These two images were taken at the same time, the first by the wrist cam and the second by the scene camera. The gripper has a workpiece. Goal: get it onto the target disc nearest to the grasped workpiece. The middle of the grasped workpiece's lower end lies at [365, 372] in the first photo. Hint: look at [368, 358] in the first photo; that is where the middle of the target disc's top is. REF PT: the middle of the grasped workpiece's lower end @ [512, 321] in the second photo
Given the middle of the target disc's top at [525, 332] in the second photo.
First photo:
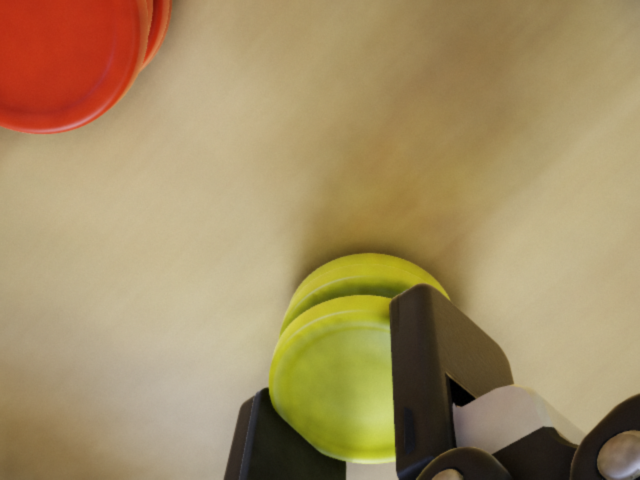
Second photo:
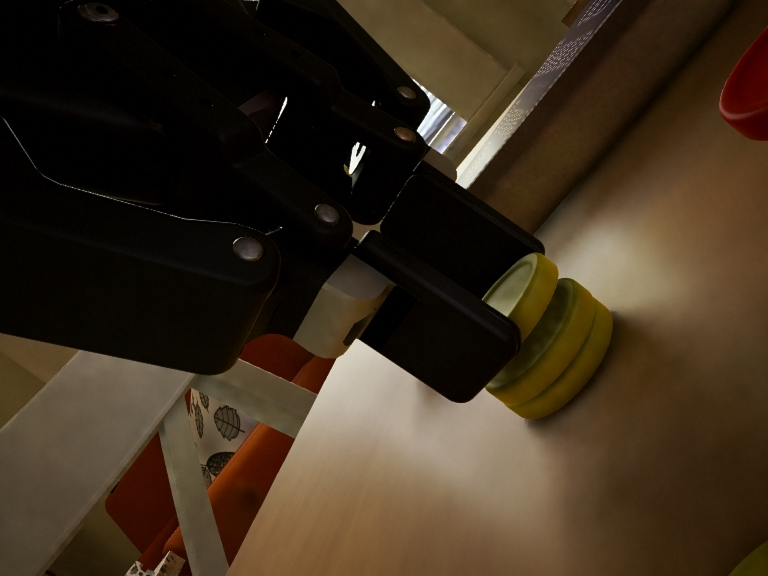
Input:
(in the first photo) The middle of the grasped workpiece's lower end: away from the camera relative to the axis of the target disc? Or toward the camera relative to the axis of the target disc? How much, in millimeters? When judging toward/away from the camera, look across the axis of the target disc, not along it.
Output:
Away, 0.3 mm

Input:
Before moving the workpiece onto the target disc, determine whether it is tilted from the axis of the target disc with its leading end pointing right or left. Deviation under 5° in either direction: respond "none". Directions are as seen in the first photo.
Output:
none

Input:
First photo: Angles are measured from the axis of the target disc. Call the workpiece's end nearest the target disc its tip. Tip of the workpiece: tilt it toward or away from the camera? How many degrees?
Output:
Away, 4°

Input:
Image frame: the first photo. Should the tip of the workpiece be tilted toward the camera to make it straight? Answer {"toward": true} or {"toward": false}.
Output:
{"toward": false}
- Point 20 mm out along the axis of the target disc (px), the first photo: [364, 434]
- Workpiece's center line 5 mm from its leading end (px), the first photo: [364, 391]
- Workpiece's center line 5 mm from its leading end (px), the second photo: [495, 309]
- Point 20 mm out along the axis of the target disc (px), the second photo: [456, 280]
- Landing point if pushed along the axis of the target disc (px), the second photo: [525, 331]
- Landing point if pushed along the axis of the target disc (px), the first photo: [366, 359]

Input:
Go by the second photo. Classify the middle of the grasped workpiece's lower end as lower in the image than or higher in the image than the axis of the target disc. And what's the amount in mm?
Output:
Higher, 0.2 mm
